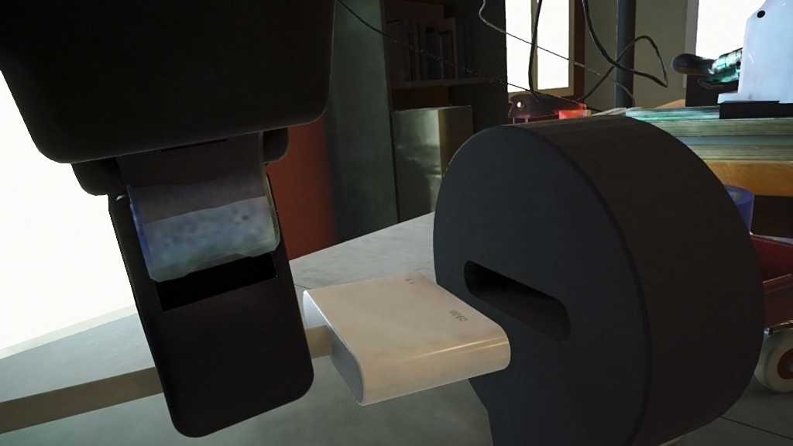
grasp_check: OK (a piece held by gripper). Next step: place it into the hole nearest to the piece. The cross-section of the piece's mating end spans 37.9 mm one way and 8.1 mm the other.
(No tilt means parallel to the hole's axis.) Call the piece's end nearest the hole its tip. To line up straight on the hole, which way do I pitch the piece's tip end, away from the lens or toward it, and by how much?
Toward the lens, 1.8°
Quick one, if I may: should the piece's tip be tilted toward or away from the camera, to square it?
Toward
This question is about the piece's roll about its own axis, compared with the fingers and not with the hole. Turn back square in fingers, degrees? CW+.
-4.1°
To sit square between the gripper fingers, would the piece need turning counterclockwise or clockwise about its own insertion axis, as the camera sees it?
Counterclockwise
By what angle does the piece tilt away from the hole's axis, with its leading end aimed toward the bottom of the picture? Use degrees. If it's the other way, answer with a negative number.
2.5
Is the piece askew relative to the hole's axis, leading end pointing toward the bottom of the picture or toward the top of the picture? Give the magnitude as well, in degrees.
down, 2.5°
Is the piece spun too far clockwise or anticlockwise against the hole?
clockwise
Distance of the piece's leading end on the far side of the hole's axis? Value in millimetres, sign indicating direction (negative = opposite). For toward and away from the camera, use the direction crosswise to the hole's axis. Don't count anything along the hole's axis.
-4
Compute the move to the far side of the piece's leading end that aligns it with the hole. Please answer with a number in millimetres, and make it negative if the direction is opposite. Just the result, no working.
4
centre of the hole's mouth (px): (508, 296)
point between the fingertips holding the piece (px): (240, 399)
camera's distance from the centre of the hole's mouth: 11.7 cm
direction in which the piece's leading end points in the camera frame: [0.92, -0.11, 0.38]
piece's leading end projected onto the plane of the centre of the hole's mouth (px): (520, 296)
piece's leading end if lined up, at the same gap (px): (444, 312)
